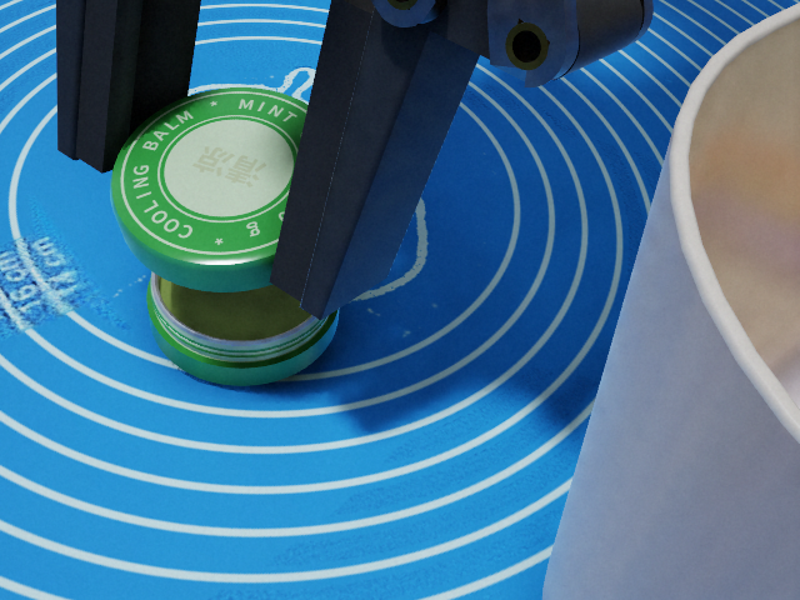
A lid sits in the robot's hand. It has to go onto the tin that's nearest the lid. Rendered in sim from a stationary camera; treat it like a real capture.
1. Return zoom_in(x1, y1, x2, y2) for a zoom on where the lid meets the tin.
zoom_in(0, 120, 400, 520)
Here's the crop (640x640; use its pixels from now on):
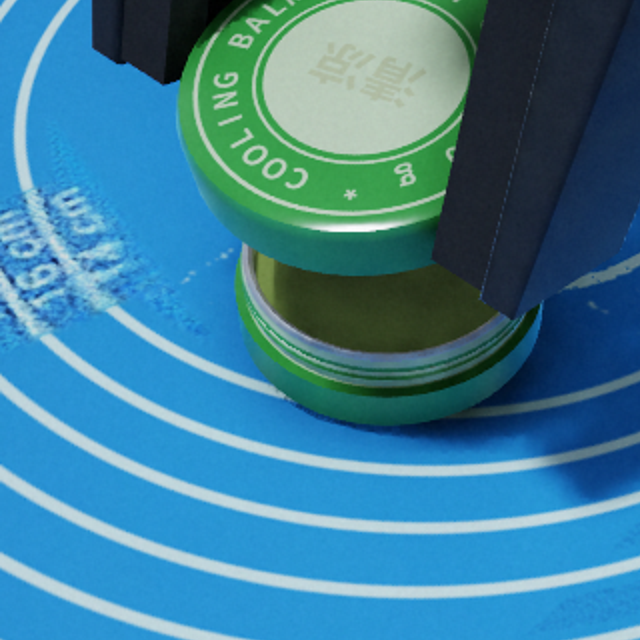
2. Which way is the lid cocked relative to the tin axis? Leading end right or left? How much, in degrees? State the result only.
right, 7°
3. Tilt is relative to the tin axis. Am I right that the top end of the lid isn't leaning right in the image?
Yes
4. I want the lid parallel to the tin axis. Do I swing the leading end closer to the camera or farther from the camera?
closer
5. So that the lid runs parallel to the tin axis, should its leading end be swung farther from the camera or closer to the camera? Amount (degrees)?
closer, 7°
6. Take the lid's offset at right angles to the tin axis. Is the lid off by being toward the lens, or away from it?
Toward the lens, 5.1 mm.
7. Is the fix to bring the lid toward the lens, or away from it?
Away from the lens, 5.1 mm.
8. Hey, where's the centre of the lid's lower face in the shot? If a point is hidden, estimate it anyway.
[377, 122]
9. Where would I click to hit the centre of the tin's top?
[390, 245]
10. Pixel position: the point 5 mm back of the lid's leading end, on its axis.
[371, 96]
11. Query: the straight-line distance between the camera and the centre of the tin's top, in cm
21.5 cm
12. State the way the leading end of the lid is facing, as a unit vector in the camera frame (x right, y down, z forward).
[0.00, 0.55, 0.83]
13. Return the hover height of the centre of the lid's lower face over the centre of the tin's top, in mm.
28.3 mm
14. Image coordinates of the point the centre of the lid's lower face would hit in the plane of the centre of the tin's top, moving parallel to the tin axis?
[383, 272]
